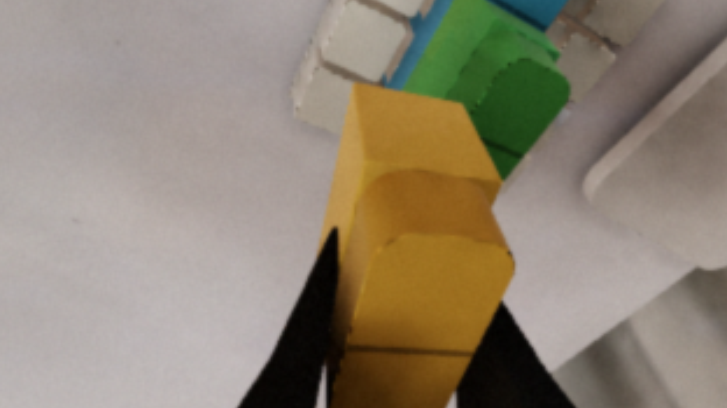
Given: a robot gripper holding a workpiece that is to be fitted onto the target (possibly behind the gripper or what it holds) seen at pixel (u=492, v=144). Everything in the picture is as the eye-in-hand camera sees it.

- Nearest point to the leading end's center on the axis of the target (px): (513, 188)

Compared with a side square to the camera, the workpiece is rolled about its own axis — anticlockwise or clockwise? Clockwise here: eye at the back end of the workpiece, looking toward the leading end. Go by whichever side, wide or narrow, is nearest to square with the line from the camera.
Clockwise
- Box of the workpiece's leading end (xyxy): [314, 81, 463, 274]
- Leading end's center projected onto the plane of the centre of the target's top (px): (374, 146)

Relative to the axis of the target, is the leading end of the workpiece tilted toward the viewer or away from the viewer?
Away

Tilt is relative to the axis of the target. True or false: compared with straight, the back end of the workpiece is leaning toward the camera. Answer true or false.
true

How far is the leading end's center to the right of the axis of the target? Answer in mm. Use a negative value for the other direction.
-37

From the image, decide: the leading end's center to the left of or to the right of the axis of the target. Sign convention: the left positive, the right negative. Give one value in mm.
+37
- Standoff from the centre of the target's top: 23 mm
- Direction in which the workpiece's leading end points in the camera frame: [-0.15, -0.62, 0.77]

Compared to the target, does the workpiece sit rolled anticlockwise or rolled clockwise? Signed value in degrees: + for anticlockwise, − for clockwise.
+14

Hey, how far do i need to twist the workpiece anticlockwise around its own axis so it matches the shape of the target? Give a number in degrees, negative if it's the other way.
-14
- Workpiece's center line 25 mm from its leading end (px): (392, 248)
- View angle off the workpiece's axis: 35°

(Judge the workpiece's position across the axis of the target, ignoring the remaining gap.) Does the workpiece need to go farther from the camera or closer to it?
Farther from the camera, by 15 mm.

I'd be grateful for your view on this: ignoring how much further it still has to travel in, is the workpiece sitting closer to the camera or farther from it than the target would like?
closer
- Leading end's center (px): (382, 191)
